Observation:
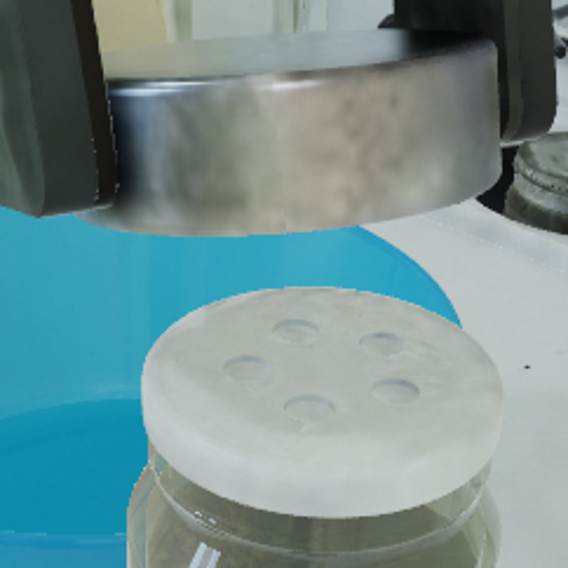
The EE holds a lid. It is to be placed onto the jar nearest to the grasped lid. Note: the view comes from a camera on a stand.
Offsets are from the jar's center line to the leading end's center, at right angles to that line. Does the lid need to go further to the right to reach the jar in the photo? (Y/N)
Y
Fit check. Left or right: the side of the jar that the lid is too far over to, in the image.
Left
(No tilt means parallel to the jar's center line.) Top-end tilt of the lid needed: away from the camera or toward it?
The top end needs tilting 13° toward the camera.
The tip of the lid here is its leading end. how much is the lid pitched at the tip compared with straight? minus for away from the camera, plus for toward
+13°
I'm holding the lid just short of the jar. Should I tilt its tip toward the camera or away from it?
Away from the camera.
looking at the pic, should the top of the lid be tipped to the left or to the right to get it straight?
right
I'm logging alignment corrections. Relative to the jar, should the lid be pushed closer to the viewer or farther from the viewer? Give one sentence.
It should be pushed closer to the viewer.
